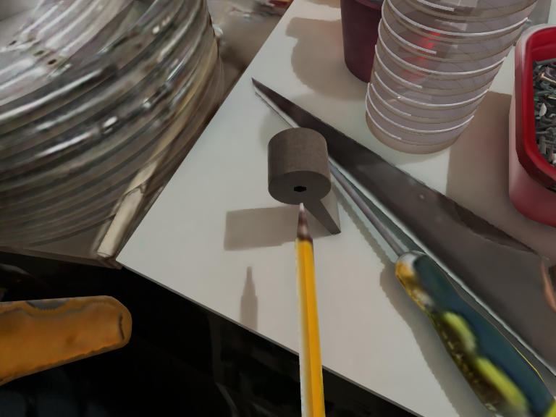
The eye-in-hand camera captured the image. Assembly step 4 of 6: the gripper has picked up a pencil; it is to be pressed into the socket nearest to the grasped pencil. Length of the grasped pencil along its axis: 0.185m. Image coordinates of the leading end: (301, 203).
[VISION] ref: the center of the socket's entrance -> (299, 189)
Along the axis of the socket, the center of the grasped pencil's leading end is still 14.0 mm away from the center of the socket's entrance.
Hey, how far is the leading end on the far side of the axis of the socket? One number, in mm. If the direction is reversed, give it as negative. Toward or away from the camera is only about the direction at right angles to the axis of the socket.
-6.0
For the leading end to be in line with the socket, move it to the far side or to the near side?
Far side
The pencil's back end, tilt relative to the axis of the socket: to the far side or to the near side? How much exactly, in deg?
0 degrees
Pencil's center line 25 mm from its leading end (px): (303, 242)
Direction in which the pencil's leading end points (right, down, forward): [-0.02, -0.87, 0.50]
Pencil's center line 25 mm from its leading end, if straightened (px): (304, 242)
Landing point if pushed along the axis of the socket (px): (300, 183)
